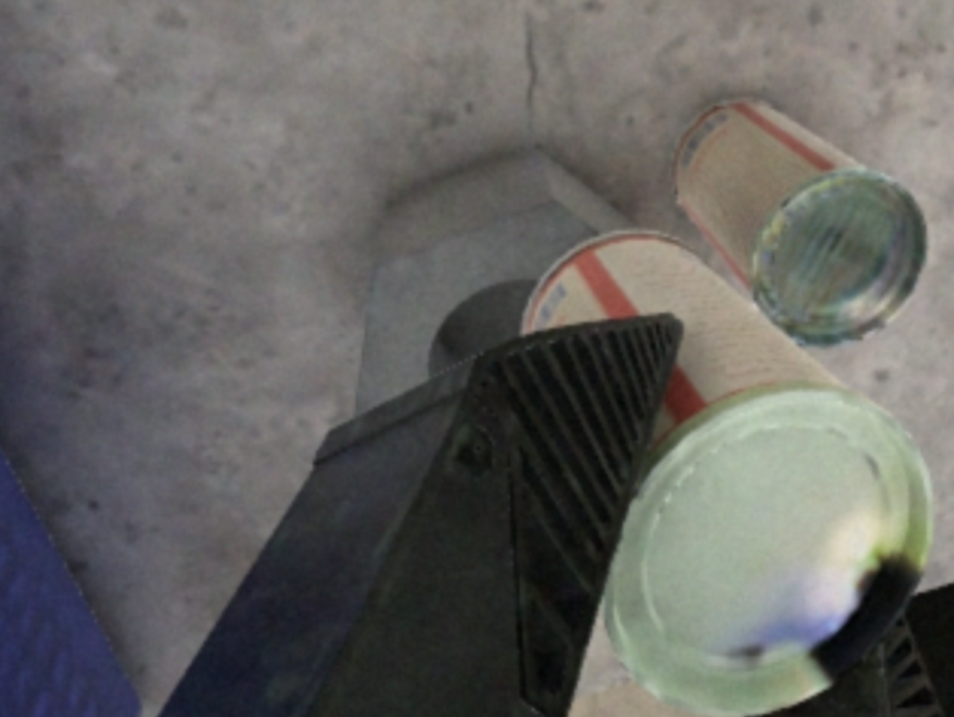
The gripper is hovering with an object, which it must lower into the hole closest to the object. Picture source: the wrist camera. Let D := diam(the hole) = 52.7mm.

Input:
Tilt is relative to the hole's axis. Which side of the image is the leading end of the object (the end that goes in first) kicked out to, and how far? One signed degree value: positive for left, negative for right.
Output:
4°

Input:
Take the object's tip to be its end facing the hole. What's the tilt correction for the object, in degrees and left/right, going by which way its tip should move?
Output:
4° right

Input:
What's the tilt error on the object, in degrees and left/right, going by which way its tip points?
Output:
4° left

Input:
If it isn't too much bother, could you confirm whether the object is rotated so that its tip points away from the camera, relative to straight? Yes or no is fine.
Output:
Yes

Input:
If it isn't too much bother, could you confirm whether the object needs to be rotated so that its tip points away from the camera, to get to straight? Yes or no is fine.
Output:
No

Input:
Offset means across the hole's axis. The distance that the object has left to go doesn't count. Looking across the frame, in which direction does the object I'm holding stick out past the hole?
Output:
To the right.

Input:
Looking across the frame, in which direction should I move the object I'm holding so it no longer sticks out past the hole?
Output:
To the left.

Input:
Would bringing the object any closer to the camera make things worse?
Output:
Yes

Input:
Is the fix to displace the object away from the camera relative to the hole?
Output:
Yes
